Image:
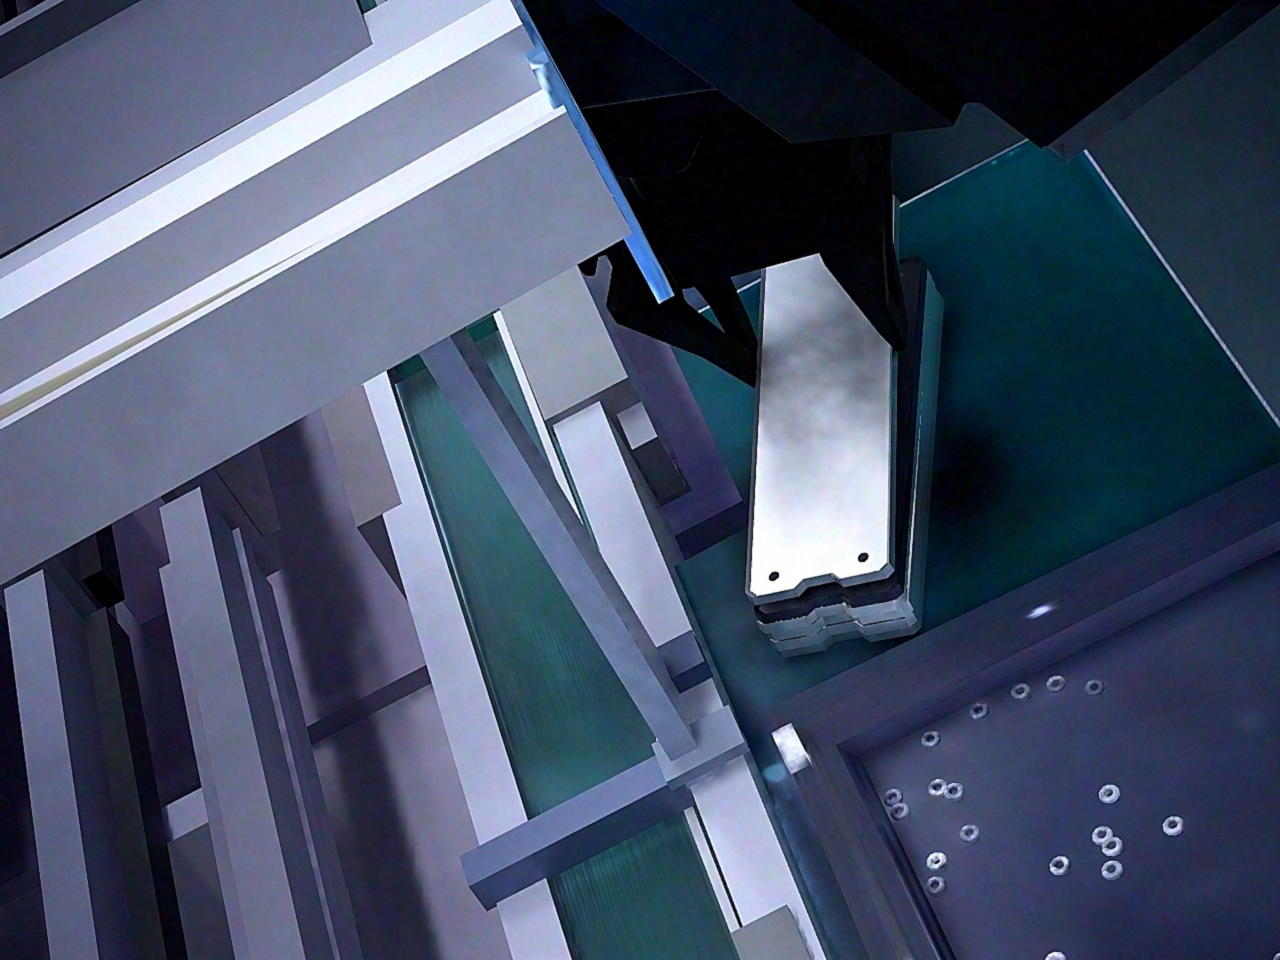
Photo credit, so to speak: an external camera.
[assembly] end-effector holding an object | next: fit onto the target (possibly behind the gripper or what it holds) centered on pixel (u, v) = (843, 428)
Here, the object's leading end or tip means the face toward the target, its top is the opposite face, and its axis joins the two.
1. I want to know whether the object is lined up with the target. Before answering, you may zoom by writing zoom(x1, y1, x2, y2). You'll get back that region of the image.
zoom(560, 0, 1210, 650)
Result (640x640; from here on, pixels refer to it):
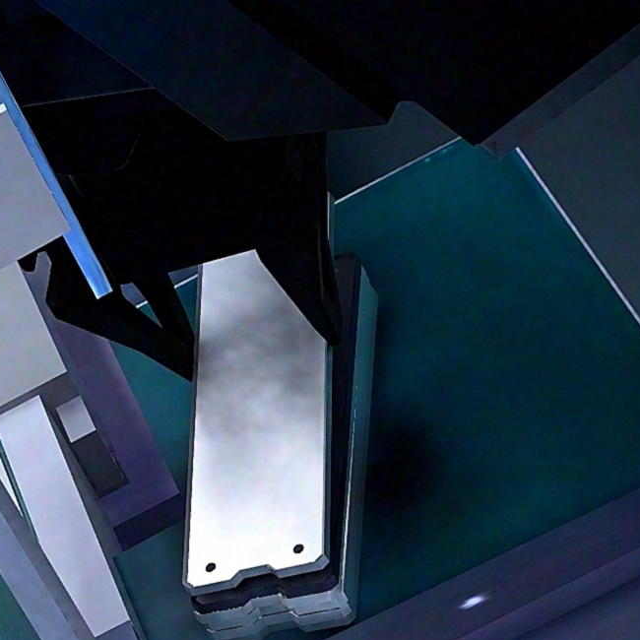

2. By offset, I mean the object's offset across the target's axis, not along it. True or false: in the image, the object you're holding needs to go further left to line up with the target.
True

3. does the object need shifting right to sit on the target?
no

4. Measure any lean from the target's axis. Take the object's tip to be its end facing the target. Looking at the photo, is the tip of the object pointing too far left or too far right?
It's pointing too far right.

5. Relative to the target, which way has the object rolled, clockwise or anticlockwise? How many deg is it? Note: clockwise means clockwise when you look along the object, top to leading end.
0°

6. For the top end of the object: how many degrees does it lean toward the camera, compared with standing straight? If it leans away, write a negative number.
+7°

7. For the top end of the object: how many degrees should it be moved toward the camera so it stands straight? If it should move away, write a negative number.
-7°

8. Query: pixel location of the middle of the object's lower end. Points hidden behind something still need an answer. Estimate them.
(263, 387)

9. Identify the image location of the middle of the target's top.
(278, 422)

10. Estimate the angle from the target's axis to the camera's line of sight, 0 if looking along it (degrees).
50°

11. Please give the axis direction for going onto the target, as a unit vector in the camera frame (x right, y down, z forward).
[0.39, 0.67, 0.64]

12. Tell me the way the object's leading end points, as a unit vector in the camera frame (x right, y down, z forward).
[0.43, 0.55, 0.71]

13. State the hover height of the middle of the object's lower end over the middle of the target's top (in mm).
17.9 mm

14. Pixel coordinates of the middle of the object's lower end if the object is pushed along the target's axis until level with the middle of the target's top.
(280, 422)
